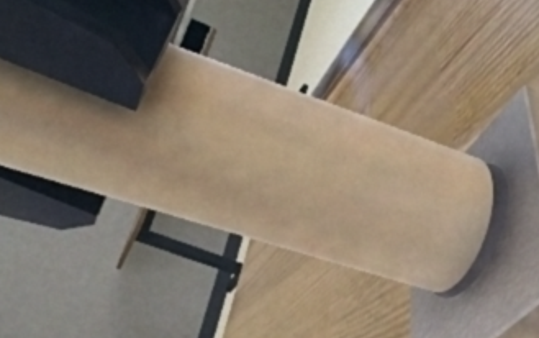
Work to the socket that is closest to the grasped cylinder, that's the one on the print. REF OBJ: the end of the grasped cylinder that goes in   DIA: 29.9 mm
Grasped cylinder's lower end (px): (453, 224)
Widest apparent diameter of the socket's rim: 142 px
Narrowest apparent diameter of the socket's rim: 65 px
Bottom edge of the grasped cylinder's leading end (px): (430, 289)
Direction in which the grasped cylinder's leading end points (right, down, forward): [0.90, 0.30, 0.32]
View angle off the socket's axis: 63 degrees
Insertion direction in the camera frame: [0.88, 0.36, 0.32]
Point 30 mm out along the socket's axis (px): (340, 178)
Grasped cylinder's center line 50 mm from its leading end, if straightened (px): (233, 132)
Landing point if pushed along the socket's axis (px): (465, 229)
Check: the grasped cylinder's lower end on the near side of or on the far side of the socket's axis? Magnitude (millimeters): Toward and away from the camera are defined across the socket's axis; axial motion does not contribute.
Near side, 0.3 mm
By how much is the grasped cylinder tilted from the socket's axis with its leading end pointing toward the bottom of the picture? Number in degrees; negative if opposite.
-4
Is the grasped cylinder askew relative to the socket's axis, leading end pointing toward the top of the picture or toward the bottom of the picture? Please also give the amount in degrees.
Up, 4 degrees
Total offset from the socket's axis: 0.4 mm
